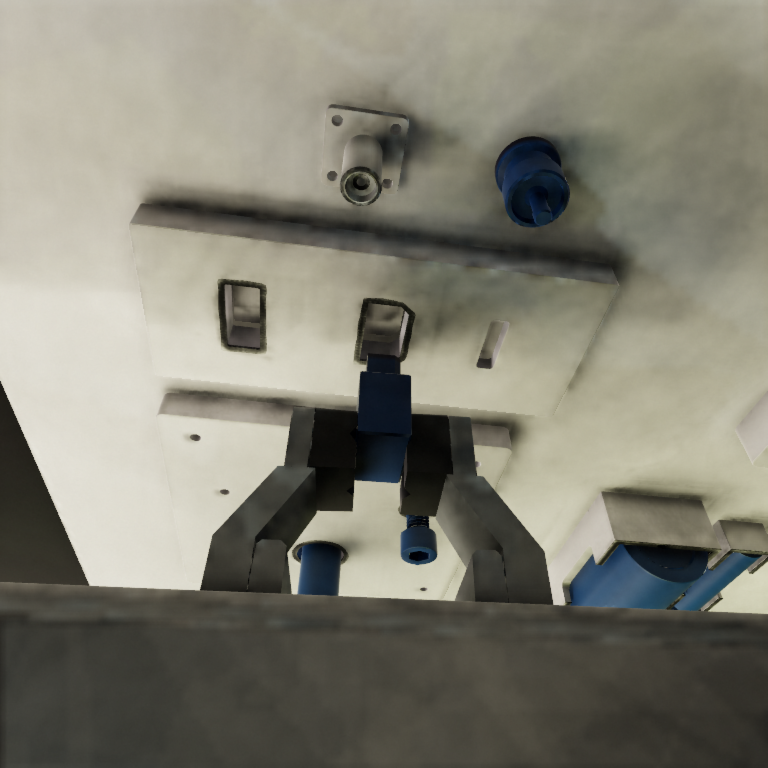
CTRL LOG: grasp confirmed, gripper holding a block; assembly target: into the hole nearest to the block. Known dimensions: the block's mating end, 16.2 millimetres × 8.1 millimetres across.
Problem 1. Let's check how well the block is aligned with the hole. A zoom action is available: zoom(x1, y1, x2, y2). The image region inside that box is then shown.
zoom(280, 210, 530, 460)
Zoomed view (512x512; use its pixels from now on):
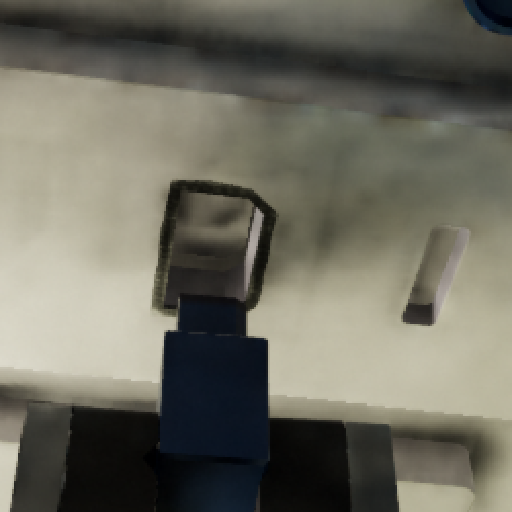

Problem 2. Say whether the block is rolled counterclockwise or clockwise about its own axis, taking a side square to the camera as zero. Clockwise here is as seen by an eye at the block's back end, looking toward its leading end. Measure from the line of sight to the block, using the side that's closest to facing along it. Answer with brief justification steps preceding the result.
Across its leading end, its midline runs from [174, 336] to [240, 341]
Square to the camera, that would run from [174, 338] to [240, 340]
So it's rolled about 5° clockwise
Answer: Clockwise

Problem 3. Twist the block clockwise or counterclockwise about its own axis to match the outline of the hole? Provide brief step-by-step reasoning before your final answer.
Across its leading end, its midline runs from [174, 336] to [240, 341]
Matched to the hole, that would run from [174, 335] to [240, 342]
So it's rolled about 2° counterclockwise
Answer: Clockwise

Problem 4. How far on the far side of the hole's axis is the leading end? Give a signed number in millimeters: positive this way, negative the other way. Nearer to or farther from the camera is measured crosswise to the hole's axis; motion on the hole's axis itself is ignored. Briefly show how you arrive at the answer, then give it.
Leading end at [207, 339], hole at [213, 256]
Gap along the axis ≈ 12.3 mm
Pushed straight in, it lands at [208, 272]
Its miss has a component of 15.4 px away from the camera
Scale that way ≈ 5.83 px/mm
Offset = 15.4 / 5.83 = 2.6 mm
Answer: 2.6

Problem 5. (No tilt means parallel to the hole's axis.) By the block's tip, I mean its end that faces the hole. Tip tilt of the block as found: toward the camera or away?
As found, the tip is tilted 6° toward the camera.

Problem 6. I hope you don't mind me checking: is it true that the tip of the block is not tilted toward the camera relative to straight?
No

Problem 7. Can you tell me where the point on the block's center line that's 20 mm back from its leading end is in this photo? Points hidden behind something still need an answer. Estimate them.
[203, 476]

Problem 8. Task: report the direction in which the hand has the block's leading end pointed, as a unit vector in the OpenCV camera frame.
[0.02, -0.78, 0.62]

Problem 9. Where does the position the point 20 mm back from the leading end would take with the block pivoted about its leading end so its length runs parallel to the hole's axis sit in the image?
[205, 465]

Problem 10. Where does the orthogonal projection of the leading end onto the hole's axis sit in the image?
[212, 323]
